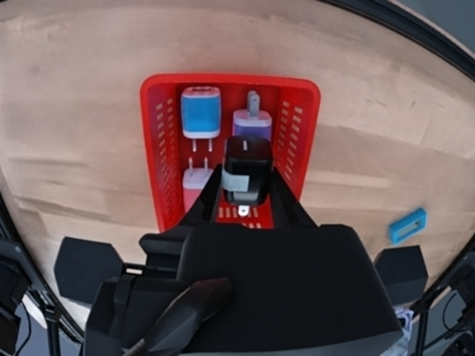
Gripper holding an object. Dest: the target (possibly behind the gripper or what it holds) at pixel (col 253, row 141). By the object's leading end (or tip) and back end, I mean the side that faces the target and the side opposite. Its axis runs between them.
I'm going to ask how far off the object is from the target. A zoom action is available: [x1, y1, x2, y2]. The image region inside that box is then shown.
[180, 90, 300, 210]
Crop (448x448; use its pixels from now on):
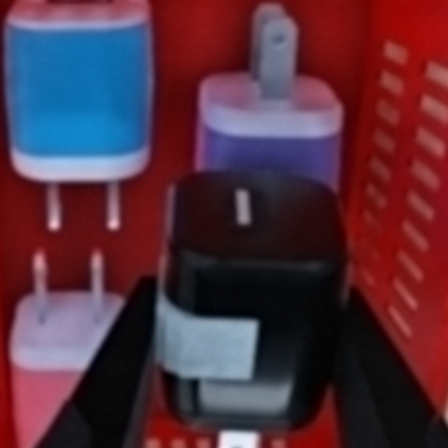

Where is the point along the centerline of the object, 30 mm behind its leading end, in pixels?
(252, 349)

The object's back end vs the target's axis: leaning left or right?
Left

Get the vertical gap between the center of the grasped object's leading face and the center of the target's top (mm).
6.5 mm

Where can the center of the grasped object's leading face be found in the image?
(245, 252)

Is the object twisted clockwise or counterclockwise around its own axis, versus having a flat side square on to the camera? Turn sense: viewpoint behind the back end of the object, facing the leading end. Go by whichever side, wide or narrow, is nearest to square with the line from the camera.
Clockwise

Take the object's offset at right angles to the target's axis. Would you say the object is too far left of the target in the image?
Yes

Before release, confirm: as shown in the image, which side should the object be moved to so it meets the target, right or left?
Right

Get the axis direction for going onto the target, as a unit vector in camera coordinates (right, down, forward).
[-0.07, -0.53, 0.84]

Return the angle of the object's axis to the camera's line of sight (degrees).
33°

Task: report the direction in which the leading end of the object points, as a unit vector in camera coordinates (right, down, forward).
[-0.01, -0.61, 0.79]

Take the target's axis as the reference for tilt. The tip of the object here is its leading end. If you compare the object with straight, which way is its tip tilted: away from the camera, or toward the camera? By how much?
Toward the camera, 4 degrees

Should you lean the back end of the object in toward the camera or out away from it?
toward

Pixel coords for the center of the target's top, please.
(274, 191)

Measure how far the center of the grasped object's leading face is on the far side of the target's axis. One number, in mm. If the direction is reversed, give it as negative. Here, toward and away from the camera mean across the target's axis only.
8.0

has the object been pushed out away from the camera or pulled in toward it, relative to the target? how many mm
pushed out away from the camera, 8.0 mm

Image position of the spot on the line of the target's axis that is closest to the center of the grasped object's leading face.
(278, 205)

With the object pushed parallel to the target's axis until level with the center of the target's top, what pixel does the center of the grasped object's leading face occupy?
(242, 237)

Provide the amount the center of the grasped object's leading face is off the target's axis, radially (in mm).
11.6 mm
